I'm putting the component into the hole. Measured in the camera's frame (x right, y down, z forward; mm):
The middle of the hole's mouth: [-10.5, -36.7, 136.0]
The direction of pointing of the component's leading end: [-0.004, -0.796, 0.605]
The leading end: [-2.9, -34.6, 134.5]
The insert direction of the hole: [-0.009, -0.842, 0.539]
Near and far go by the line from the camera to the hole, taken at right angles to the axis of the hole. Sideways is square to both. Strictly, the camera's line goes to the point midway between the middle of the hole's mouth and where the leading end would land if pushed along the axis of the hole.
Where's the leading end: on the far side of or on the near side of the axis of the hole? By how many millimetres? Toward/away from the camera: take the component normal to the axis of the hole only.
near side, 0.6 mm
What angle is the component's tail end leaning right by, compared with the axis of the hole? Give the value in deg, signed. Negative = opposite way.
-0.5
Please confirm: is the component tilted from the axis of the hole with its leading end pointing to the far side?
yes
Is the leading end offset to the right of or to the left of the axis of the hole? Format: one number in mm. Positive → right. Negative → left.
7.6
